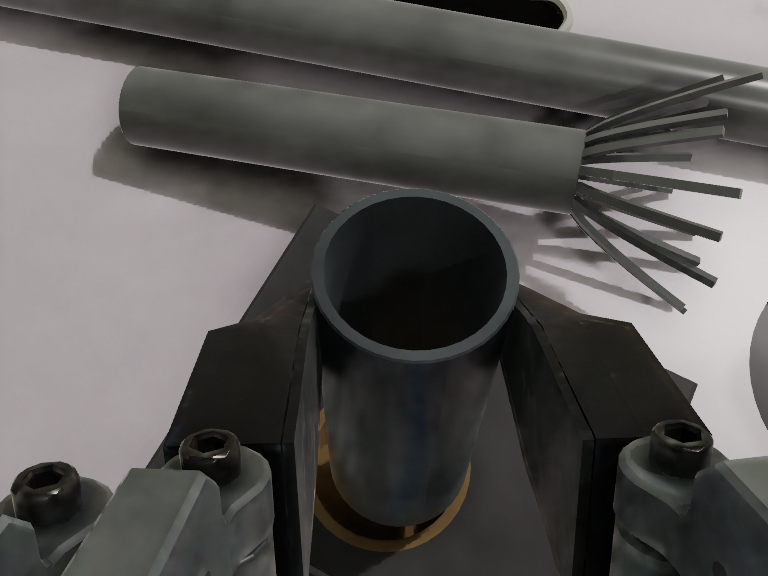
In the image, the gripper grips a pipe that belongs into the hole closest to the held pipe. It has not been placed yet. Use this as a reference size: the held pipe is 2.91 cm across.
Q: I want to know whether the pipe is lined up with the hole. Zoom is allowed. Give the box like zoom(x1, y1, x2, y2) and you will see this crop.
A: zoom(140, 166, 550, 576)
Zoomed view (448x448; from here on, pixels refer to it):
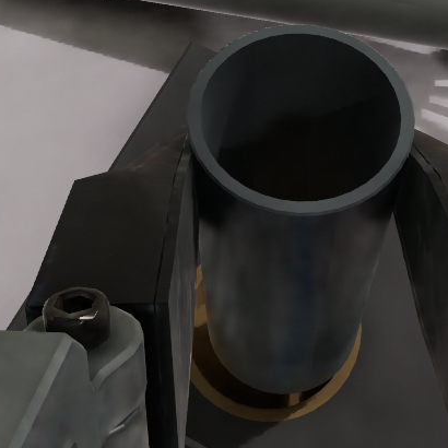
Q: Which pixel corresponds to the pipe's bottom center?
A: [282, 319]
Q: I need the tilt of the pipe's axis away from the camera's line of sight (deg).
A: 21°
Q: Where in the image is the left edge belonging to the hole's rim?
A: [186, 324]
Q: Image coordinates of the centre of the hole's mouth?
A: [268, 324]
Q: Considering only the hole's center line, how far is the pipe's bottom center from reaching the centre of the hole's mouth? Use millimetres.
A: Can't tell exactly when looking along the axis: probably 0 to 13 mm. A look from the side would settle it.
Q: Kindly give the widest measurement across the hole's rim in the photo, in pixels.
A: 164 px
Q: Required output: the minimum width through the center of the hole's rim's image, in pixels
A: 161 px
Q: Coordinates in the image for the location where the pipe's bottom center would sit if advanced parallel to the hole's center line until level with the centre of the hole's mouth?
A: [281, 326]
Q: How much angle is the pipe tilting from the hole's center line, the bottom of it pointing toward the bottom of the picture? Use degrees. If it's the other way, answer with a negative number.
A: 8
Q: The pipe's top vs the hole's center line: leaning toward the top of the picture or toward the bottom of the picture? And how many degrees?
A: Up, 8°
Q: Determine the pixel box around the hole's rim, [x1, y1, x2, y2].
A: [186, 246, 349, 409]
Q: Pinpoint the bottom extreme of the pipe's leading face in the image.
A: [283, 394]
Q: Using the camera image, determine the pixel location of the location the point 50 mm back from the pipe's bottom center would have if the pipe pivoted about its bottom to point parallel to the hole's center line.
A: [295, 242]
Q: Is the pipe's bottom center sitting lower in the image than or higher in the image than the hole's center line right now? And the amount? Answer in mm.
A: Lower, 0.4 mm
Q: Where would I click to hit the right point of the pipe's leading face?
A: [357, 319]
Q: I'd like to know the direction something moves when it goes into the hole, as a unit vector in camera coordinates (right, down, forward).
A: [-0.02, 0.41, 0.91]
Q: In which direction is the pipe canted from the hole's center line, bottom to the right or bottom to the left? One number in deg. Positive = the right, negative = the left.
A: 0
